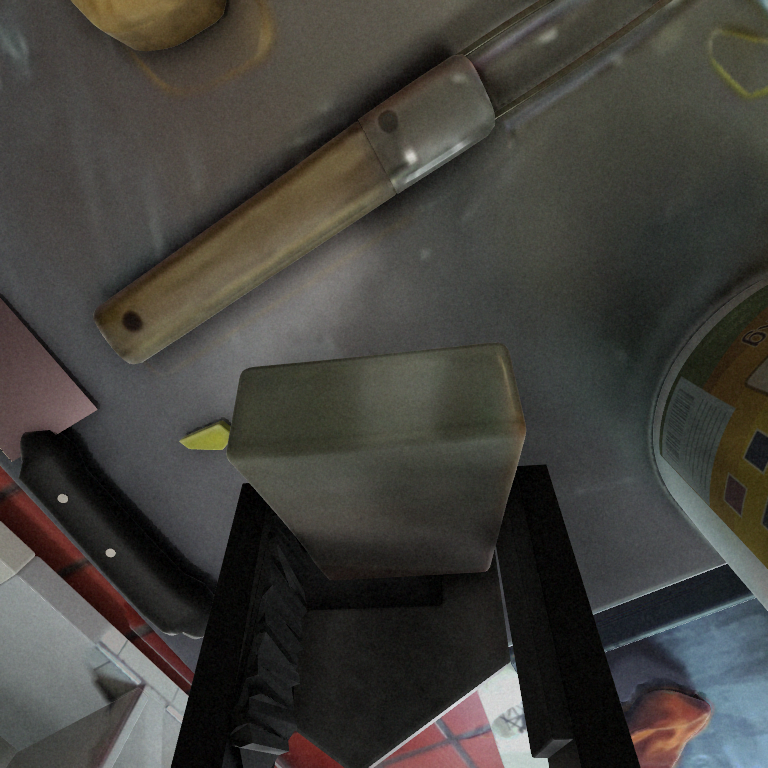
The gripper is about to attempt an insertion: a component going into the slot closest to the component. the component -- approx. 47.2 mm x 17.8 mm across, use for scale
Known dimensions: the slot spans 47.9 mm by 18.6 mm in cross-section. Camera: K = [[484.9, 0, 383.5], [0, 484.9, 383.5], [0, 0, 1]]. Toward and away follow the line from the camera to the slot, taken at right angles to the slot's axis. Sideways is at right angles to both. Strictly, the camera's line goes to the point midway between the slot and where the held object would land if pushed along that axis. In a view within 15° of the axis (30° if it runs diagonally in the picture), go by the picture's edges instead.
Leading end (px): (405, 546)
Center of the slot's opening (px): (359, 574)
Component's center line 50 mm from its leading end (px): (388, 478)
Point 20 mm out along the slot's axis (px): (347, 554)
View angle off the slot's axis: 17°
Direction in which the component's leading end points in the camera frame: [0.11, 0.56, 0.82]
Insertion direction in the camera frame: [0.11, 0.58, 0.81]
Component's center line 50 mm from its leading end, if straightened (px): (387, 475)
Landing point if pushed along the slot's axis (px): (405, 547)
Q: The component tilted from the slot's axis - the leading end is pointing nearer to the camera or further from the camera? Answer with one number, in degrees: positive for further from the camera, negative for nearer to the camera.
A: 1
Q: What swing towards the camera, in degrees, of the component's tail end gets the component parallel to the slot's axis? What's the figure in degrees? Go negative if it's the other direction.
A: -1
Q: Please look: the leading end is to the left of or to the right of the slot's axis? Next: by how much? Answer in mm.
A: Right, 15.4 mm
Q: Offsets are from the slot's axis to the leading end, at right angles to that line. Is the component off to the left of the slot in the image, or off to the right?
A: It's off to the right.
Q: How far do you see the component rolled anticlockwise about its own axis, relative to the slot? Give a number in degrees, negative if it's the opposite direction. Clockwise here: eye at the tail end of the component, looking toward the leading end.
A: 1
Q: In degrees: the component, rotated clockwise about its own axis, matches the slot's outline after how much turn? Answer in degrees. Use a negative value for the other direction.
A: 1
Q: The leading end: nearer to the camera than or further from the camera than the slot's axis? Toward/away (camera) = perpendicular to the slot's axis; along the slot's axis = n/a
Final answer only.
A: Further
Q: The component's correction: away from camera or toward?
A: Toward the camera.
